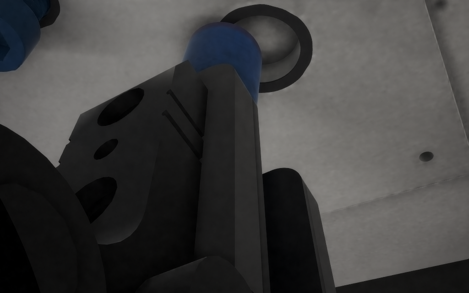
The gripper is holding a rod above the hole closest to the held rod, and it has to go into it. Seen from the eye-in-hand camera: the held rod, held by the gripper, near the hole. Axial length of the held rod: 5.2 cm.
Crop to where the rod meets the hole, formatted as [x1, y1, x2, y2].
[110, 0, 360, 250]
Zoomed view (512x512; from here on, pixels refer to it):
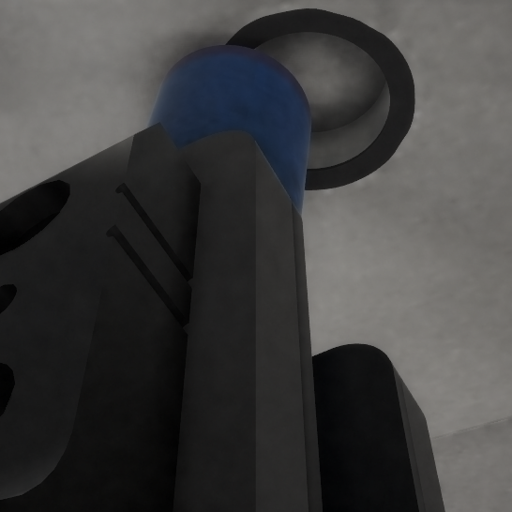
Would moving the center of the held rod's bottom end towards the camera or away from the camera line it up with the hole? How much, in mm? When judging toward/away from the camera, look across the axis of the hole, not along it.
away, 0.4 mm
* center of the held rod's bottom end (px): (234, 114)
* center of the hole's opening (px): (307, 104)
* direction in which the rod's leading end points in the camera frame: [0.10, -0.66, 0.74]
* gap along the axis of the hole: 4.8 mm
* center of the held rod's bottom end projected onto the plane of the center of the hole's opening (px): (239, 91)
